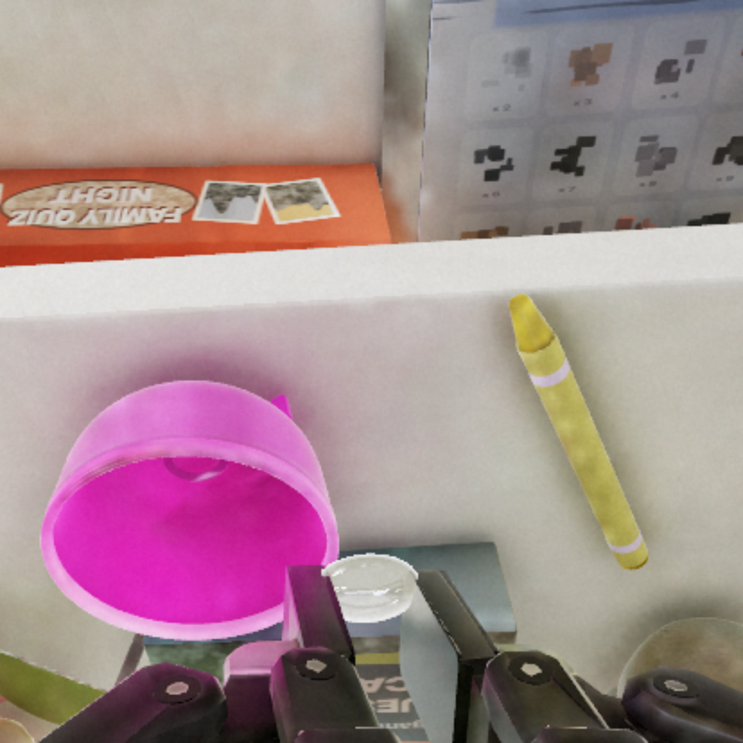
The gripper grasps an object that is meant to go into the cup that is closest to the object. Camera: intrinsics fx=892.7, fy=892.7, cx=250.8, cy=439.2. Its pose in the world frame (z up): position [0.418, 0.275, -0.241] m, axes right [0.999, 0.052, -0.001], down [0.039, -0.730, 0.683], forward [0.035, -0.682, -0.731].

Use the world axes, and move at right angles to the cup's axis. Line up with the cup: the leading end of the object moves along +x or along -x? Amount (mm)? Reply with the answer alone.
-x, 33.0 mm
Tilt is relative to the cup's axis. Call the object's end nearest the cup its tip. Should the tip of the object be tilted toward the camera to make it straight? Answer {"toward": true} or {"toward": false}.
{"toward": false}
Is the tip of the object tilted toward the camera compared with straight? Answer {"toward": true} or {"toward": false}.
{"toward": true}
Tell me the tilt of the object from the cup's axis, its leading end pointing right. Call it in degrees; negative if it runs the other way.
-1
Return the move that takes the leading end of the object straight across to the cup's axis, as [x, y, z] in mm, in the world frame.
[-33.0, -6.6, 0.0]
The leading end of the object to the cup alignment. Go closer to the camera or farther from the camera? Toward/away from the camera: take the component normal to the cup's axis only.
farther
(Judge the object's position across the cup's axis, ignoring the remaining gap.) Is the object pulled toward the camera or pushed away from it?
pulled
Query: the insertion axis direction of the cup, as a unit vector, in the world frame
[0.00, 0.00, -1.00]
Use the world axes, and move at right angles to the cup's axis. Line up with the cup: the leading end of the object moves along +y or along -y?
-y
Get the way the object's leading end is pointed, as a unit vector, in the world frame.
[-0.03, 0.19, -0.98]
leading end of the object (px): (365, 573)
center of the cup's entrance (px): (190, 555)
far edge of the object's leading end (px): (361, 595)
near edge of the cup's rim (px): (178, 455)
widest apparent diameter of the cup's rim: 277 px
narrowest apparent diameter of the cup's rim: 177 px
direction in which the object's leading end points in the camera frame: [-0.02, -0.81, 0.59]
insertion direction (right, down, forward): [0.00, -0.68, 0.73]
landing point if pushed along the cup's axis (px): (361, 539)
